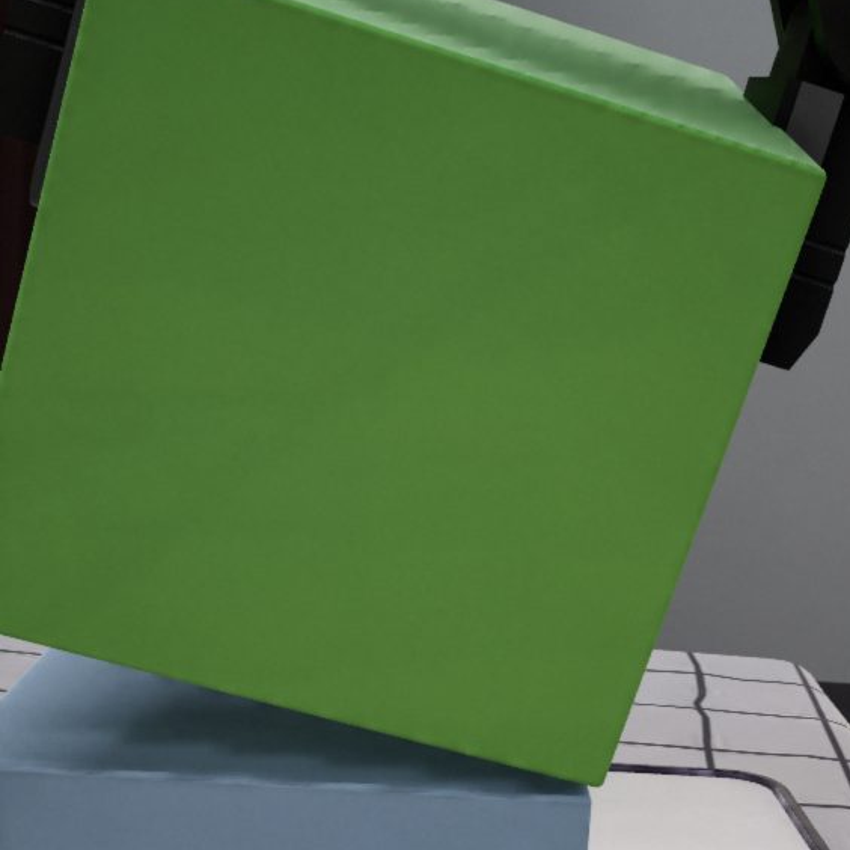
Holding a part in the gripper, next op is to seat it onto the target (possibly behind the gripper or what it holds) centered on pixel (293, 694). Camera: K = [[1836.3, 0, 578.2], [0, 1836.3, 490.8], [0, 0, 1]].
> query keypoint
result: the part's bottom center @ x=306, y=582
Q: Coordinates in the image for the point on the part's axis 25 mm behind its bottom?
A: x=361, y=397
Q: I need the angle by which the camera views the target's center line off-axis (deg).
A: 76
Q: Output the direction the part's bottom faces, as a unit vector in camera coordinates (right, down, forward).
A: [-0.31, 0.90, 0.31]
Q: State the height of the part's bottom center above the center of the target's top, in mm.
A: 15.0
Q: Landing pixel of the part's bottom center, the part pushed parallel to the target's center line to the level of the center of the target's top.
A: x=299, y=701
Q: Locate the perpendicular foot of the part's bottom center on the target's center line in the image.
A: x=300, y=577
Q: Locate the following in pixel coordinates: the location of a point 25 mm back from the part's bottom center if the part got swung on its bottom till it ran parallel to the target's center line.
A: x=319, y=380
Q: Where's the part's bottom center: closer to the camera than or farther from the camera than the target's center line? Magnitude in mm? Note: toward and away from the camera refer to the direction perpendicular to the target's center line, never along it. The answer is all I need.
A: 3.5 mm closer
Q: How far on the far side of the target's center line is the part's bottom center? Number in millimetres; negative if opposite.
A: -3.5
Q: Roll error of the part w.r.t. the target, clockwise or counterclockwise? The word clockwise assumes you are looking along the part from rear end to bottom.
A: Counterclockwise
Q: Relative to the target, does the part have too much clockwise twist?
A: No.
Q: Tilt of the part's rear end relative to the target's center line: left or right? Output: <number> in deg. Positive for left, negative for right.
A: -12
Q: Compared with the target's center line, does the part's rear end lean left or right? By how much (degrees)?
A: 12° right
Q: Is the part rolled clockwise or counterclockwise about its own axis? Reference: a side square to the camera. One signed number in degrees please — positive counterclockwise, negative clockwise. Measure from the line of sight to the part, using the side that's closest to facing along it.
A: 2
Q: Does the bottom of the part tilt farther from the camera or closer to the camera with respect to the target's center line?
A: Farther
